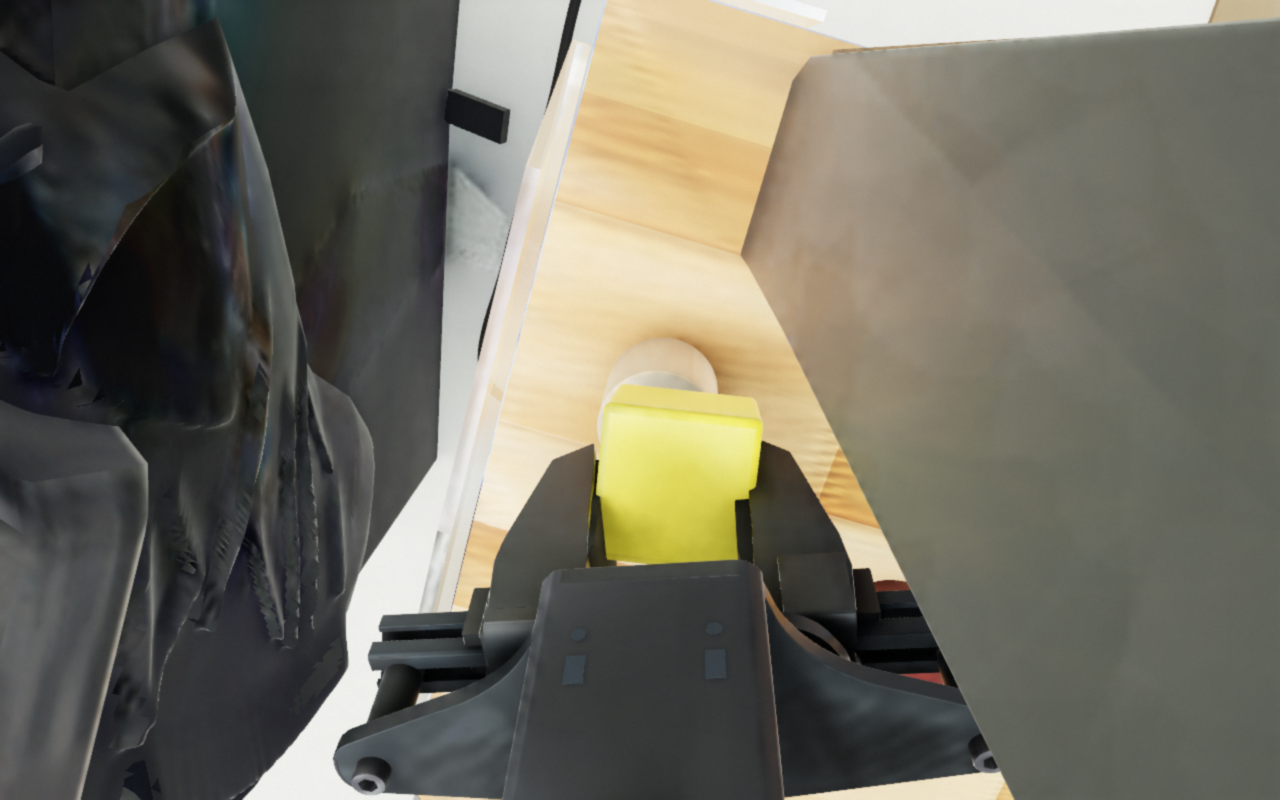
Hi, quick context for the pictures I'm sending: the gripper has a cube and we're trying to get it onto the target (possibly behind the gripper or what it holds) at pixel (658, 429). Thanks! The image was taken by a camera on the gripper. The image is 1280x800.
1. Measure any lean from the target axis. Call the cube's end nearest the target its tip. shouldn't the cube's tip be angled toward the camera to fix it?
yes
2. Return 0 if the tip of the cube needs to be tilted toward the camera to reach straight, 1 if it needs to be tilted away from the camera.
0
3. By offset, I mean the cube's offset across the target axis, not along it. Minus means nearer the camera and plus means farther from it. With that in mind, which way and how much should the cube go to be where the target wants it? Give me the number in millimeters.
+1.7 mm
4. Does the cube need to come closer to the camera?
No.
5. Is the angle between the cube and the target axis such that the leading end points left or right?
Right
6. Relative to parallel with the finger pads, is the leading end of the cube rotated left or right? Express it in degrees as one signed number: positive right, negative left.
0
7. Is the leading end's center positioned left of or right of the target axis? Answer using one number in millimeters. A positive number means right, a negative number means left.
5.5
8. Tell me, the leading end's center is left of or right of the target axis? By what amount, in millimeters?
Right, 5.5 mm
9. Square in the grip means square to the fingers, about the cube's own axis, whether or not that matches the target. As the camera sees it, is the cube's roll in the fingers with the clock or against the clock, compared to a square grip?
with the clock
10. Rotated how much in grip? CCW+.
-10°
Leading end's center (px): x=680, y=458
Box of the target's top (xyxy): [596, 371, 719, 485]
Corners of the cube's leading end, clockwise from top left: x=619, y=382, x=757, y=397, x=740, y=533, x=606, y=517
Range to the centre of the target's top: 22.1 cm
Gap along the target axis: 20.3 mm
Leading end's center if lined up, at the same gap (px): x=654, y=463
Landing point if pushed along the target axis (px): x=682, y=424
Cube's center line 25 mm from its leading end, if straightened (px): x=677, y=510
